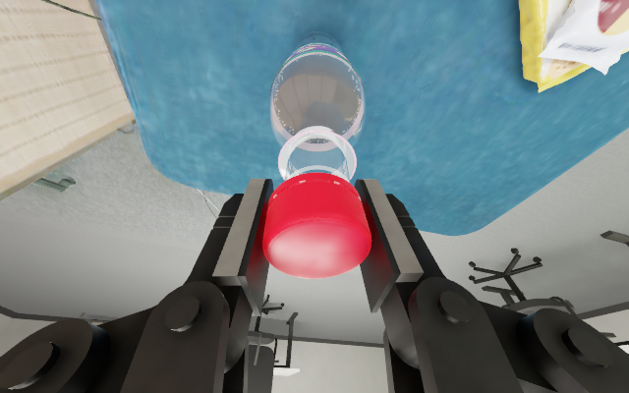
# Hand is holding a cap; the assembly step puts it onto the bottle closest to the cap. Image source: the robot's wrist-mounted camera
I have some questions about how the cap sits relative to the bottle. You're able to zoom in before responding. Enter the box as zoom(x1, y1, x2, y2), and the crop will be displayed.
zoom(270, 100, 430, 260)
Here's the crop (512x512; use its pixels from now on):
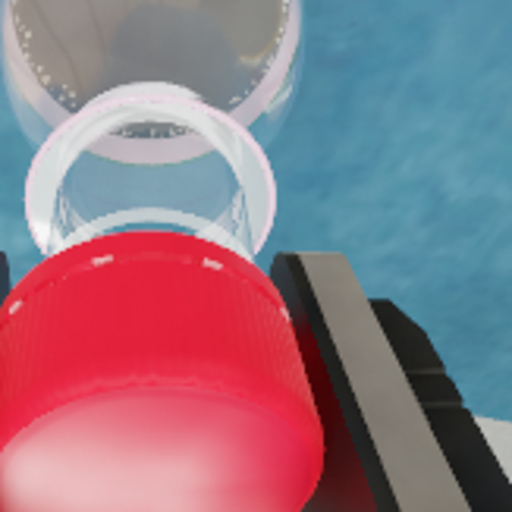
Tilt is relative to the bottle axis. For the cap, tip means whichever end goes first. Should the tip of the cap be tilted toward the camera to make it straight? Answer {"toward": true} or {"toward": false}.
{"toward": true}
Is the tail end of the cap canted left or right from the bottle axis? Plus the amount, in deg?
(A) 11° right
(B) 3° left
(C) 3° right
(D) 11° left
C
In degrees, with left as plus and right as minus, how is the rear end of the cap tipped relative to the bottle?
-3°
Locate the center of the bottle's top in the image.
(150, 298)
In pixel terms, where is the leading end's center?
(142, 352)
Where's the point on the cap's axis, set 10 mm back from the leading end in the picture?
(147, 428)
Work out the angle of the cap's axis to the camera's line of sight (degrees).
45
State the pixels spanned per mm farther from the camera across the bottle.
6.4
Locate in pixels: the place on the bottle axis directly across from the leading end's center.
(149, 352)
